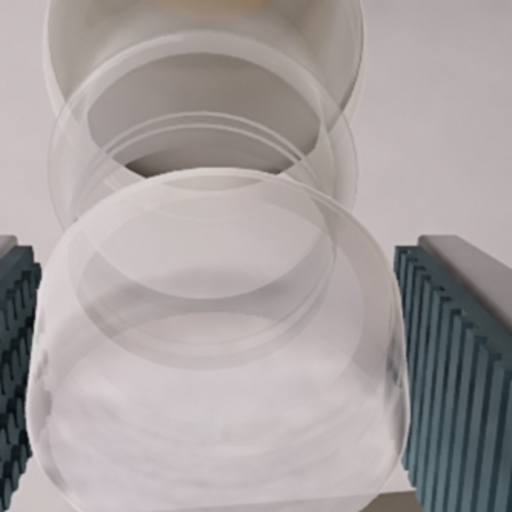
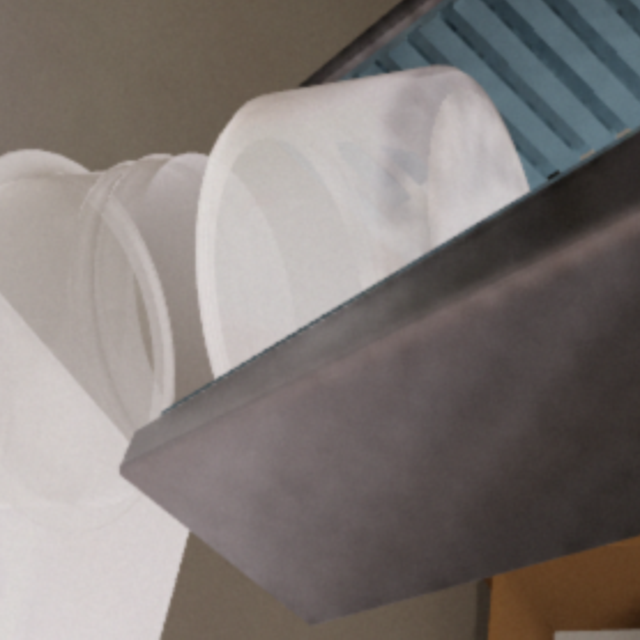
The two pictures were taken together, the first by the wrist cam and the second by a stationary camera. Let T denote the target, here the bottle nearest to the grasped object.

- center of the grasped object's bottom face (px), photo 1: (219, 322)
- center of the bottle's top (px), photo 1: (201, 255)
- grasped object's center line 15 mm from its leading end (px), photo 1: (218, 411)
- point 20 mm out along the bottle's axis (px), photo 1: (199, 359)
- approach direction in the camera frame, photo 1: [-0.01, -0.70, 0.71]
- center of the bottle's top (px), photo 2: (197, 313)
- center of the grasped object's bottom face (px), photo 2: (299, 304)
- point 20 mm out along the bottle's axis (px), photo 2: (380, 278)
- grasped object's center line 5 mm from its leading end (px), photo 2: (345, 297)
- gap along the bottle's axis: 9.6 mm
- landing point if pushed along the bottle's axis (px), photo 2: (216, 319)
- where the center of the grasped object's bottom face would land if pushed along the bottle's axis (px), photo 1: (219, 275)

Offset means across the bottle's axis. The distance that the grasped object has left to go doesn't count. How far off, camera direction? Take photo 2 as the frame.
3.6 mm too far from the camera.

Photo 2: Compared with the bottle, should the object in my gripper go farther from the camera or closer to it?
It should go closer to the camera.

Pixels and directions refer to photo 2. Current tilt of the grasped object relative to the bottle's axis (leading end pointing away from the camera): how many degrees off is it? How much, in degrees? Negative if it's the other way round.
0
